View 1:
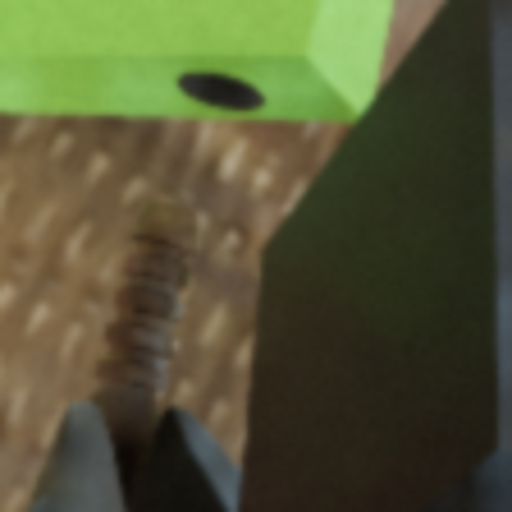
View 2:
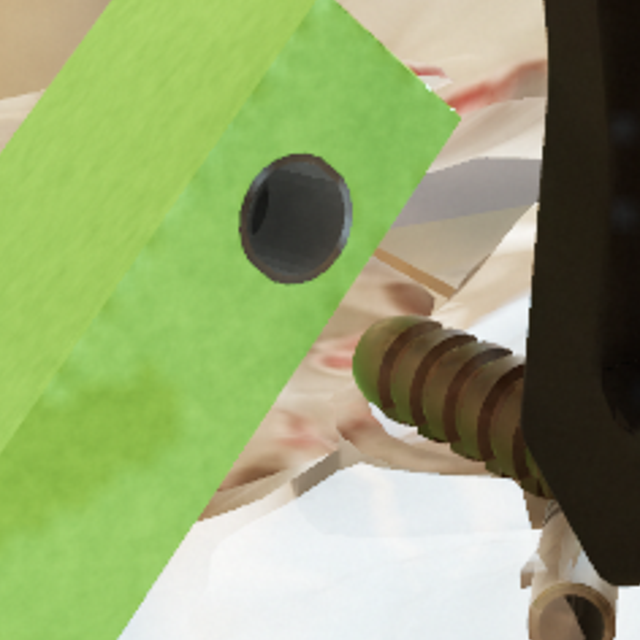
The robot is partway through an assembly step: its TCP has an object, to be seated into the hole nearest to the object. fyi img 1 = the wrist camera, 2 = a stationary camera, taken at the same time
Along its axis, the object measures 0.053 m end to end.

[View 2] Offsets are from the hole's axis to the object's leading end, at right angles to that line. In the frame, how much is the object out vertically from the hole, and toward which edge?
9.1 mm, toward the bottom edge
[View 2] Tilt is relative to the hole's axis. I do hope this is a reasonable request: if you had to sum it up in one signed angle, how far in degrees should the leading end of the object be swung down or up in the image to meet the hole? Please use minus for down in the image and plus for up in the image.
-4°
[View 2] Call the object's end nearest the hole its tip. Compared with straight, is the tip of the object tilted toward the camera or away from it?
The tip is tilted 3° toward the camera.
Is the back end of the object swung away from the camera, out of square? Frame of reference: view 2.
Yes
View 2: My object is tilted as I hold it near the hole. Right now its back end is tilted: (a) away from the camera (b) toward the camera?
a
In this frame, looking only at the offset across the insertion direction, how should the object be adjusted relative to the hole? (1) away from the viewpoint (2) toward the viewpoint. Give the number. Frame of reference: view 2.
2
